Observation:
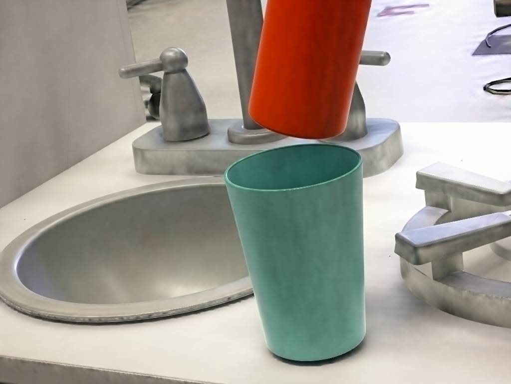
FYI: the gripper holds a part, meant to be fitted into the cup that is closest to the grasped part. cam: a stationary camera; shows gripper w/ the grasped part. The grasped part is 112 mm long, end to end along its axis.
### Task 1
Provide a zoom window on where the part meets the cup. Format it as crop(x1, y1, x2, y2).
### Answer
crop(150, 0, 460, 310)
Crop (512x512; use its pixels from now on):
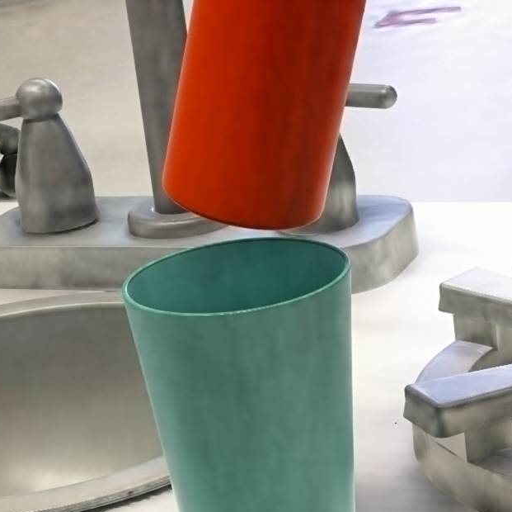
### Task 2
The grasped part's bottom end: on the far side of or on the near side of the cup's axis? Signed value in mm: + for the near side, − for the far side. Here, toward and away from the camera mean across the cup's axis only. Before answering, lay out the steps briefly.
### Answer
Bottom at (241, 198), cup at (235, 273)
Gap along the axis ≈ 13.3 mm
Pushed straight in, it lands at (249, 257)
Its miss has a component of 14.3 px to the far side
Scale that way ≈ 1.46 px/mm
Offset = 14.3 / 1.46 = 9.8 mm
So: -9.8
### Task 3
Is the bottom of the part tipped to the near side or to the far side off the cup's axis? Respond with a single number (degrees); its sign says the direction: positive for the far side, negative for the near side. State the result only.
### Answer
6
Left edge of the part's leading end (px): (160, 187)
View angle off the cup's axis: 72°
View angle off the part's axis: 69°
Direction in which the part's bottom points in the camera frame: [-0.16, 0.89, 0.43]
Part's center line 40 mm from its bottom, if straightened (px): (217, 12)
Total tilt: 18°
